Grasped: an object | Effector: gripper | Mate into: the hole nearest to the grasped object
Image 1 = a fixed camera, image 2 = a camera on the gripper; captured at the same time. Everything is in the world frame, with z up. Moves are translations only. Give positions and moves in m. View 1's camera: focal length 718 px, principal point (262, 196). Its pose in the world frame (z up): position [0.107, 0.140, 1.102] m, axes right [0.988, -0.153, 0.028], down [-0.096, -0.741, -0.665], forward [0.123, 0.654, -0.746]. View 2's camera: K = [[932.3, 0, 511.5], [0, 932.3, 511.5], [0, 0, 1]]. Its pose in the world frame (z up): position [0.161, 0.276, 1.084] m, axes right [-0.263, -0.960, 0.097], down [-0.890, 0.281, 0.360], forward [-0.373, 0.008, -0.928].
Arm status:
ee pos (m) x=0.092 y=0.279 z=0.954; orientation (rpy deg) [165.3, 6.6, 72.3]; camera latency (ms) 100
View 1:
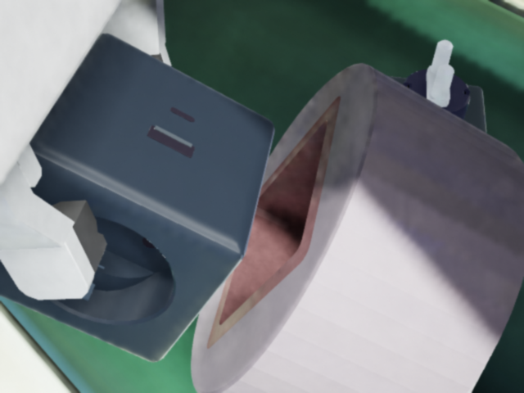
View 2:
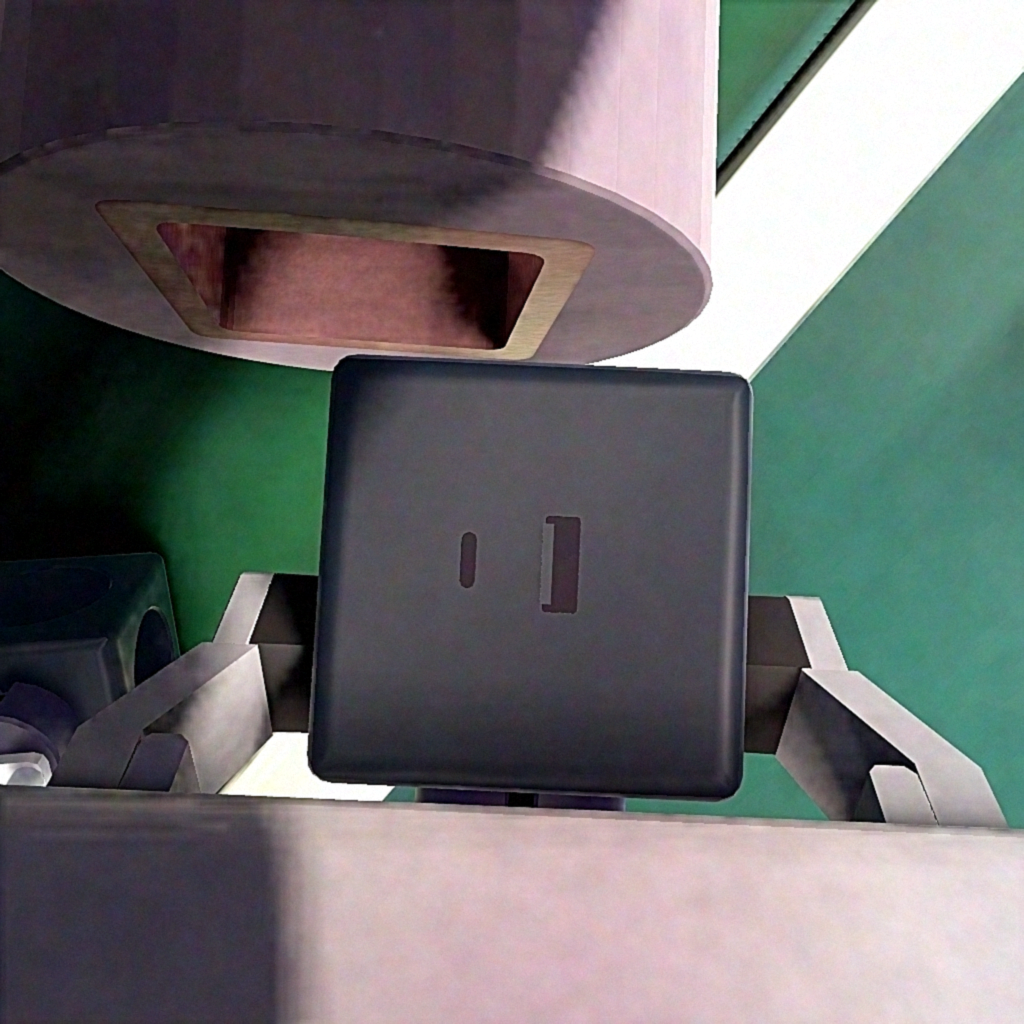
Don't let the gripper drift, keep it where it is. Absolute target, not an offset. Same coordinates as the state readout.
x=0.092 y=0.279 z=0.954
